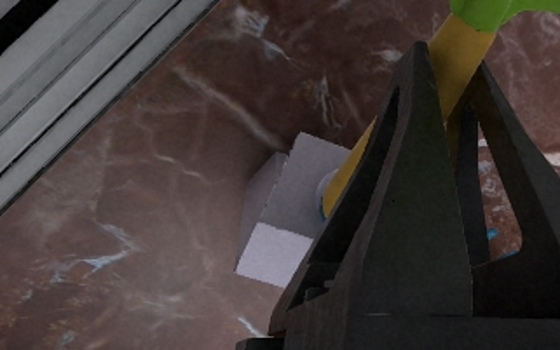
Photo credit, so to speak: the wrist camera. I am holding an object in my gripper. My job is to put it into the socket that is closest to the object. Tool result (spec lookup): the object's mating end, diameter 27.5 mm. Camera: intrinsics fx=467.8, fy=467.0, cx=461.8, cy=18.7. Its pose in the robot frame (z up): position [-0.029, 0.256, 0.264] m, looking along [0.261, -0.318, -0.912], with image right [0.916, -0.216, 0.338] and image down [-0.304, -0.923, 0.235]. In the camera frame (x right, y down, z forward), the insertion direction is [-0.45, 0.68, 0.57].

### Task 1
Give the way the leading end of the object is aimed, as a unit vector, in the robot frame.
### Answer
[-0.52, -0.74, -0.43]
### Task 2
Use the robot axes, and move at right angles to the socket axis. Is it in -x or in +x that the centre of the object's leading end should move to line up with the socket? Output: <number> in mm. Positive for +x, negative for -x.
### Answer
3.4
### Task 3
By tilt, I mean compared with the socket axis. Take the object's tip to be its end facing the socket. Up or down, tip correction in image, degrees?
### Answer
Up 6°
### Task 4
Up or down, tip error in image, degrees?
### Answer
Down 6°
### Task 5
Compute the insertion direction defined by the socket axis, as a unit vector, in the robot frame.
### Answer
[-0.47, -0.72, -0.51]
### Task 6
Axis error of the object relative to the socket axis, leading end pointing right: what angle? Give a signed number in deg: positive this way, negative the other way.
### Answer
-1
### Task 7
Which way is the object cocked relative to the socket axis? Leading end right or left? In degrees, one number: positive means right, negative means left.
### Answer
-1
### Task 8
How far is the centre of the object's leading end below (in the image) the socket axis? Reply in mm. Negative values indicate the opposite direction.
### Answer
8.8
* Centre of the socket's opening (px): [349, 198]
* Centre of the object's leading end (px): [351, 211]
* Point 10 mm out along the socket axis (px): [357, 187]
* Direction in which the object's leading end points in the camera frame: [-0.46, 0.74, 0.49]
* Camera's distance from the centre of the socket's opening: 21.7 cm
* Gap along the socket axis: 7.2 mm
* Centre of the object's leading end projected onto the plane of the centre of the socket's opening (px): [346, 218]
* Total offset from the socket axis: 8.8 mm
